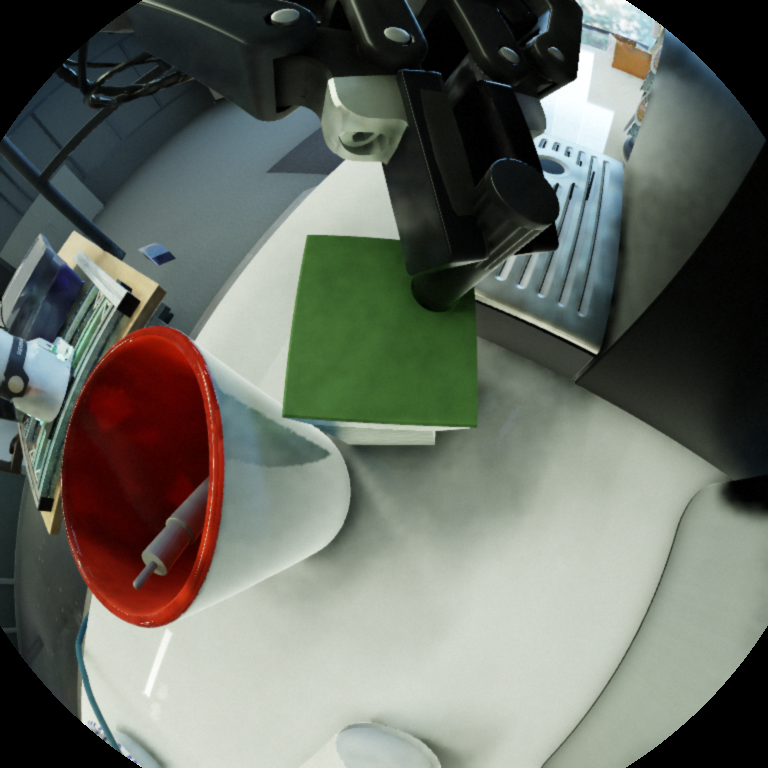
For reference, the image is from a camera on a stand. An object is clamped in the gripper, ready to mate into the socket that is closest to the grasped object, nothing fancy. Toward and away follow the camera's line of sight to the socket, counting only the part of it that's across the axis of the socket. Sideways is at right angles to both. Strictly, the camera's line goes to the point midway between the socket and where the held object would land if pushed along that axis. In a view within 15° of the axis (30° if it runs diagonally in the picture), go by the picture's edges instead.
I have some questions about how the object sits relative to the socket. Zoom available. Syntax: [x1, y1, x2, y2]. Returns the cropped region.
[310, 140, 530, 360]
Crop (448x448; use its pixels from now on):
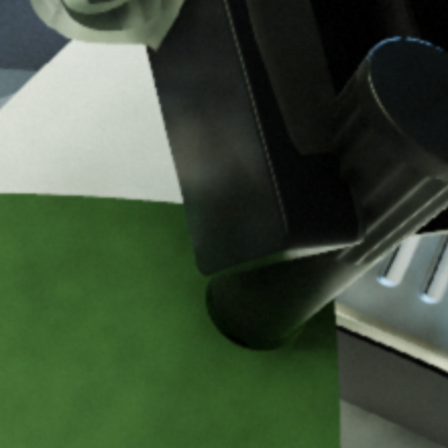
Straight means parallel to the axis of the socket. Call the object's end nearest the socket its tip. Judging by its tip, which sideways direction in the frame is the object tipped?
Left
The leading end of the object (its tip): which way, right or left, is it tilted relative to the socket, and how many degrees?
Left, 7°
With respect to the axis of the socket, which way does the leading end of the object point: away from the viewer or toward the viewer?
away
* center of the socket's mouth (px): (257, 302)
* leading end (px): (258, 295)
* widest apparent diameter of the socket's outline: 105 px
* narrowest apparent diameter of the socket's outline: 88 px
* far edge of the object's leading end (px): (277, 259)
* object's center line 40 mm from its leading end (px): (429, 113)
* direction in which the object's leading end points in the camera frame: [-0.18, 0.07, 0.98]
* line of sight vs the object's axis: 30°
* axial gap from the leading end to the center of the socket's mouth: 2 mm
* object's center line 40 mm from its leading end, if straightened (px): (377, 69)
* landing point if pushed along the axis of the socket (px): (255, 300)
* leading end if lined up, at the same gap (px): (260, 297)
